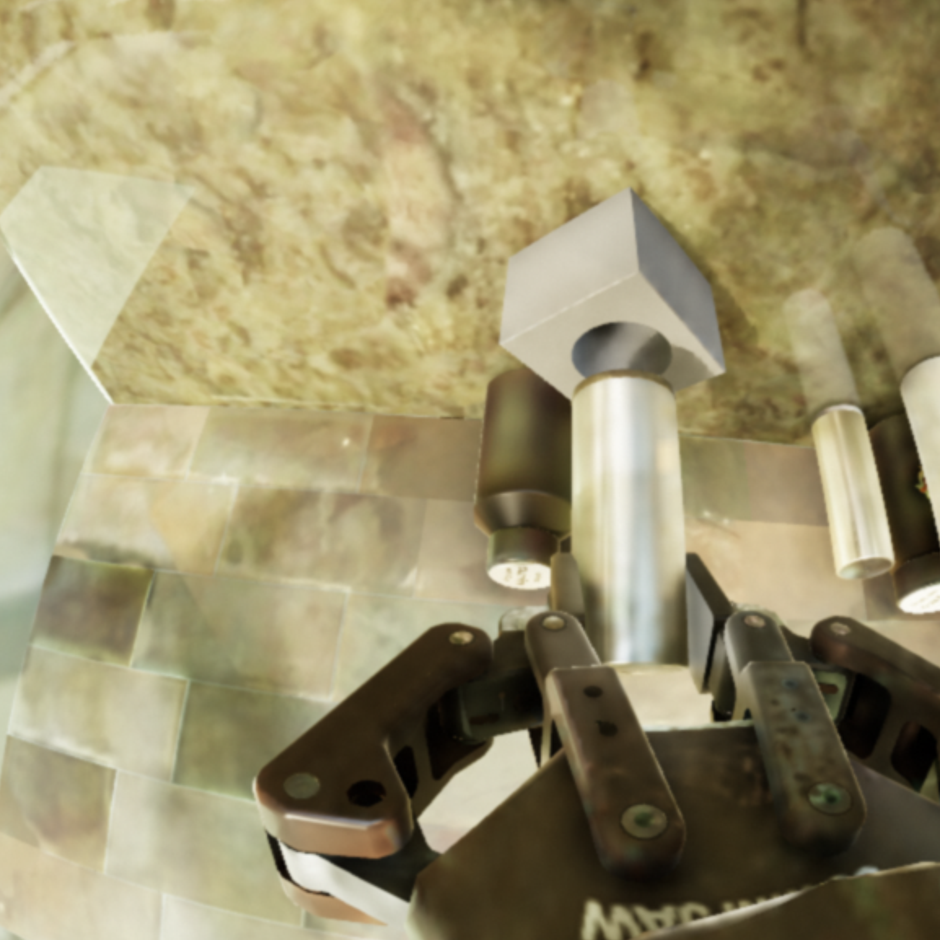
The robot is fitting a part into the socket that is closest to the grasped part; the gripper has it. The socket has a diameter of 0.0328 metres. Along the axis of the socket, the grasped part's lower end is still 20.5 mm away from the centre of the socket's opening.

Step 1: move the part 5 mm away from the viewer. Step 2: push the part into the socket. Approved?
Not yet. Tilt the part's tail end 7 degrees toward the viewer, pivoting on its leading end. Then make that move, and slide it straight in.
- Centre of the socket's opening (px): (621, 356)
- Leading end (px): (623, 396)
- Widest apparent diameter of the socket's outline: 101 px
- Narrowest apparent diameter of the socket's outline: 66 px
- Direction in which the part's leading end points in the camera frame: [0.03, -0.93, 0.36]
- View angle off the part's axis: 59 degrees
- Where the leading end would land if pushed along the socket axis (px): (621, 345)
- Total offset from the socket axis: 5 mm
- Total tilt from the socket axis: 7 degrees
